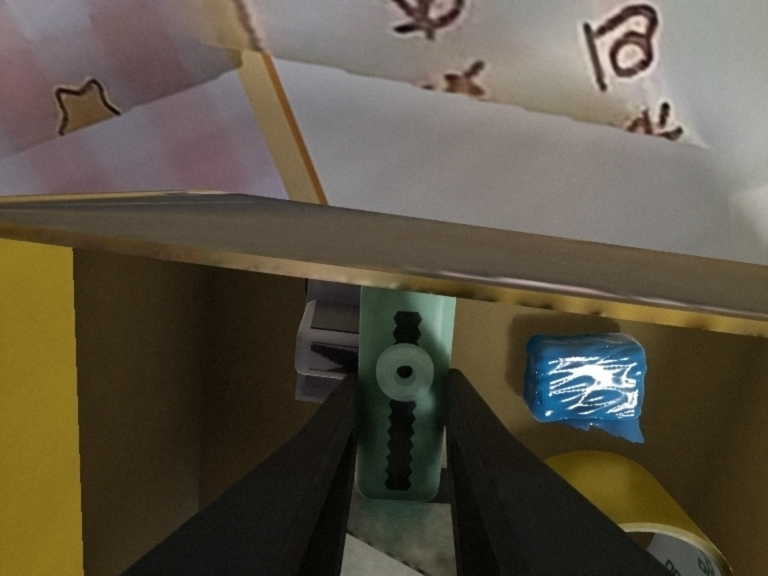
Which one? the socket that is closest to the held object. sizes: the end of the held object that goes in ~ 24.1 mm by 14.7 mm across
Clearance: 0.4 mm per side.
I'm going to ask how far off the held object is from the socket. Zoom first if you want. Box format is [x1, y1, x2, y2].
[200, 160, 600, 560]
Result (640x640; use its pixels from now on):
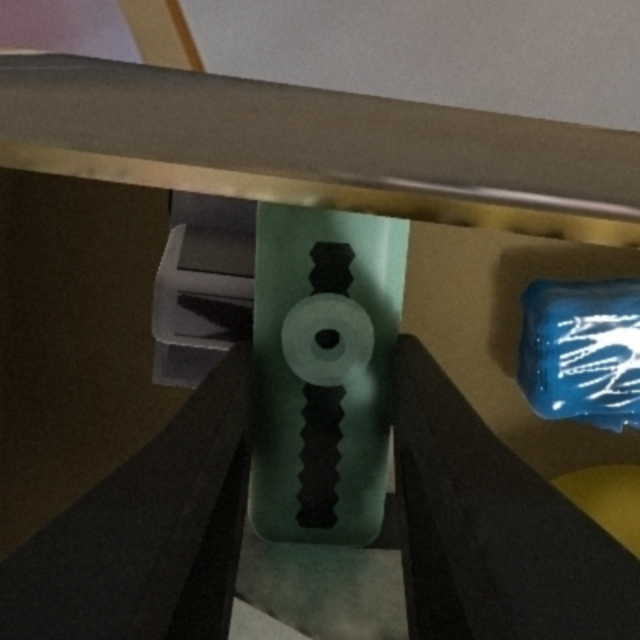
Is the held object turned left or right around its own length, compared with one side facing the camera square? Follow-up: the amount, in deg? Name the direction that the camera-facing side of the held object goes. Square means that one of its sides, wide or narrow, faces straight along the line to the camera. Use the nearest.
Right, 3°
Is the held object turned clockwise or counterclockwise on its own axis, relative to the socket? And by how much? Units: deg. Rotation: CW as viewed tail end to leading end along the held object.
0°
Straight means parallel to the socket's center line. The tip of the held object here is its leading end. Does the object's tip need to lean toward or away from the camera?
It needs to lean away from the camera.
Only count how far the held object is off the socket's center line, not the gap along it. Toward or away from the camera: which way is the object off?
Toward the camera
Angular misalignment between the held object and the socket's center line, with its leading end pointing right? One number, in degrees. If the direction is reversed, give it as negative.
0
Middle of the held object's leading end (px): x=313, y=528
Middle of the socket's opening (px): x=374, y=519
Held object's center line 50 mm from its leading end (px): x=329, y=266
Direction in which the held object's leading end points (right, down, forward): [-0.05, 0.98, 0.19]
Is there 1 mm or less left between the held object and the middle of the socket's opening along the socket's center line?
Yes
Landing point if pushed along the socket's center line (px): x=313, y=531
